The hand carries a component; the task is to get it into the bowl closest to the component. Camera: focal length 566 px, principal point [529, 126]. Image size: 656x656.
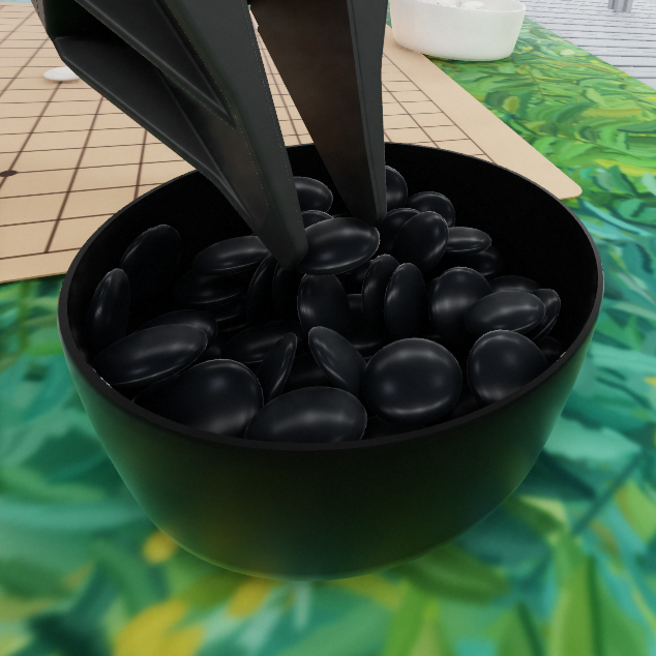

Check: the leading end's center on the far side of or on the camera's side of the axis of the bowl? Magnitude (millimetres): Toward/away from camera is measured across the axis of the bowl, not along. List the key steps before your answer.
Leading end at [335, 249], bowl at [366, 236]
Gap along the axis ≈ 3.0 mm
Pushed straight in, it lands at [335, 259]
Its miss has a component of 22.3 px towards the camera
Scale that way ≈ 2.18 px/mm
Offset = 22.3 / 2.18 = 10.2 mm
=> Camera's side, 10.2 mm
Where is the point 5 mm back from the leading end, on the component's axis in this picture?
[332, 233]
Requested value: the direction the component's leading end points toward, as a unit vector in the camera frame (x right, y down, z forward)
[0.00, 0.90, 0.43]
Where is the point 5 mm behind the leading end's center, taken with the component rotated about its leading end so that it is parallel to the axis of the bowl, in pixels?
[335, 232]
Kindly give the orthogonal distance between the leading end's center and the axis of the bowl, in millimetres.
12.8 mm
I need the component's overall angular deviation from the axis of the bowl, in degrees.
9°
